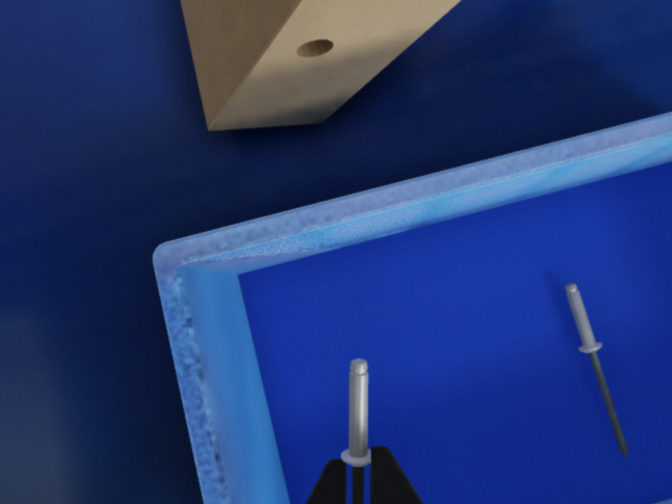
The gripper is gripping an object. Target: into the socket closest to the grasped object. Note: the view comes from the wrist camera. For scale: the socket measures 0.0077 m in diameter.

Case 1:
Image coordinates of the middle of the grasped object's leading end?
x=358, y=358
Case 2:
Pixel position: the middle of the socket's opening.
x=314, y=48
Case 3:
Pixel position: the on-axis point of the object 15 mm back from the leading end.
x=358, y=442
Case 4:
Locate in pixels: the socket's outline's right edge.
x=333, y=44
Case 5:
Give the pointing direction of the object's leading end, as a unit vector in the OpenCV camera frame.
[0.01, -1.00, -0.06]
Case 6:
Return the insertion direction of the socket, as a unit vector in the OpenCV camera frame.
[-0.24, -0.96, 0.13]
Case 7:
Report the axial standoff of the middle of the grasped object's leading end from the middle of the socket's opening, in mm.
60 mm
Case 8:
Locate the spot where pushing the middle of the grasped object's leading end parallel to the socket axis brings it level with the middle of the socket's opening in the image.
x=283, y=38
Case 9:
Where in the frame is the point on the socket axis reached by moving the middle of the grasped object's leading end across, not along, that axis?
x=387, y=346
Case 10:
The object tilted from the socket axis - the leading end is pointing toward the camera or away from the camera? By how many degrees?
toward, 12°
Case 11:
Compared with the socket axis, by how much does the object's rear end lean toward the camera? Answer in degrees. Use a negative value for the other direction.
-12
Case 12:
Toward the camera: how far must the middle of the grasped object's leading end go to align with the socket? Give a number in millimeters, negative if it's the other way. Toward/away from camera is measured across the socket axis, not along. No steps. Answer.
-8
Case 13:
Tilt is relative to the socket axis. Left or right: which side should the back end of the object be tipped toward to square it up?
Right
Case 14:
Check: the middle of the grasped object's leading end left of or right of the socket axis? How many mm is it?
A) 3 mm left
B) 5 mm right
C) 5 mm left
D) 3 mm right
C
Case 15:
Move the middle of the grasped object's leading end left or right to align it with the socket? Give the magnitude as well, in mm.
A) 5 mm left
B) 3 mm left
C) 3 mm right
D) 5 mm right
D
